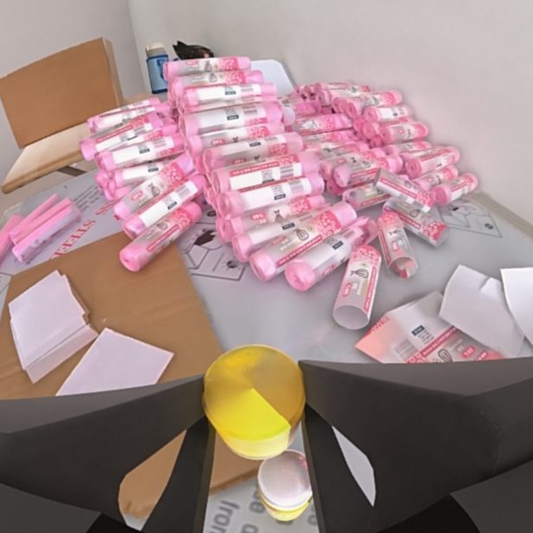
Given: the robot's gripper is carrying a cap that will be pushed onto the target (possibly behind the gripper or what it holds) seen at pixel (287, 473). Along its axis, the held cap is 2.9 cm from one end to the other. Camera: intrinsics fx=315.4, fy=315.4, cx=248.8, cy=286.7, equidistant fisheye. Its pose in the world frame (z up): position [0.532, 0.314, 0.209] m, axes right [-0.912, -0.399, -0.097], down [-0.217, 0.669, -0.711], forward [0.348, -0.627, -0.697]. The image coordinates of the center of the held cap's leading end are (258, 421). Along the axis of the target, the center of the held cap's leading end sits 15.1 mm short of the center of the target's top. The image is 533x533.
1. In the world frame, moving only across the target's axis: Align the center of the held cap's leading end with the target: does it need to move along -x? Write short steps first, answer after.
Move right ≈ 7.5 mm, along [-0.89, -0.47, 0.00]
Move farther from the camera ≈ -15.4 mm, along [0.47, -0.89, 0.00]
x: 7.5 × -0.89 + -15.4 × 0.47 = -13.9 mm
=> yes
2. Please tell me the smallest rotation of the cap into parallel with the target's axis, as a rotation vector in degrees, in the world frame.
[4, 3, 0]
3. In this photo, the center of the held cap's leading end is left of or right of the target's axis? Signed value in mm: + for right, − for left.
-7.5
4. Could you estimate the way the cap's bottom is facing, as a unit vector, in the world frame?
[0.06, -0.07, -1.00]
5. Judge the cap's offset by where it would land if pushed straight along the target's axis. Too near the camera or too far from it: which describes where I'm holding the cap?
Too far from it.
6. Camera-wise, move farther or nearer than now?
Nearer
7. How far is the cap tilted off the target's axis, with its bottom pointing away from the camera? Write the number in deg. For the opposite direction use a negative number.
+5
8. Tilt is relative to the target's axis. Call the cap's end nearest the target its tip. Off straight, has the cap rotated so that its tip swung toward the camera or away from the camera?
Away from the camera
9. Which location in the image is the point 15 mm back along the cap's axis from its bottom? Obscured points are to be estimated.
(256, 406)
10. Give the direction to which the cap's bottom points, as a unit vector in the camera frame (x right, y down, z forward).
[0.07, 0.65, 0.76]
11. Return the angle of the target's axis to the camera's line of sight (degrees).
12
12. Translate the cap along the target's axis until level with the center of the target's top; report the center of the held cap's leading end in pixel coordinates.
(261, 435)
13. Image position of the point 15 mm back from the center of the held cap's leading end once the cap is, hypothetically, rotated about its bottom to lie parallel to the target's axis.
(254, 402)
